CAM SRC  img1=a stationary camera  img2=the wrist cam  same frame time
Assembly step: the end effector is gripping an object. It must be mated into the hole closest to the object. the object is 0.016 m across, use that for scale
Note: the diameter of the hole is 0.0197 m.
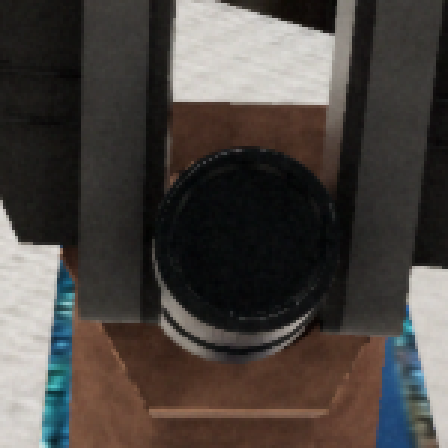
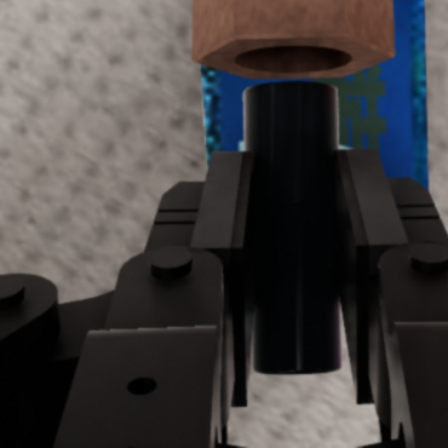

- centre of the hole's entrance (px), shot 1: [239, 256]
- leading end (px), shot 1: [232, 278]
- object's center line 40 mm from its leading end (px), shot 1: [246, 243]
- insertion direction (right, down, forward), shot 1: [-0.10, 0.04, 0.99]
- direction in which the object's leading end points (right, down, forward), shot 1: [-0.11, 0.03, 0.99]
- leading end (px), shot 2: [290, 89]
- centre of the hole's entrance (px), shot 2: [293, 60]
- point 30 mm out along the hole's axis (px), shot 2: [295, 245]
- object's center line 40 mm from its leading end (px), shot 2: [296, 342]
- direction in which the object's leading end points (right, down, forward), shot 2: [-0.02, -0.95, 0.30]
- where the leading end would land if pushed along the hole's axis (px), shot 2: [290, 63]
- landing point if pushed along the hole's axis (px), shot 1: [232, 282]

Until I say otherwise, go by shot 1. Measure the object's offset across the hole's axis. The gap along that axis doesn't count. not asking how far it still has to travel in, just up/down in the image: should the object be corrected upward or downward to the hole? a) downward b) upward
b

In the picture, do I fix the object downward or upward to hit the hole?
Fix it upward in the picture.

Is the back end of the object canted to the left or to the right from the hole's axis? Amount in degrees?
right, 1°

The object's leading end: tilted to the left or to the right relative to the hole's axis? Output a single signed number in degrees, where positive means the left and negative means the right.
1

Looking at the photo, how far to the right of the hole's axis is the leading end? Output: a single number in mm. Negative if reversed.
-1

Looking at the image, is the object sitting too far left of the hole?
Yes

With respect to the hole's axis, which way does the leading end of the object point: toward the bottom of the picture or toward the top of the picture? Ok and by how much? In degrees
up, 1°

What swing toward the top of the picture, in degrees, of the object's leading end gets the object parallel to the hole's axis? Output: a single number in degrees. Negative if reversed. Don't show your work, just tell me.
-1

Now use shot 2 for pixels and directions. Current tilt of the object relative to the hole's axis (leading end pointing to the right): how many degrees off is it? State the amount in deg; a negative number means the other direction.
-1
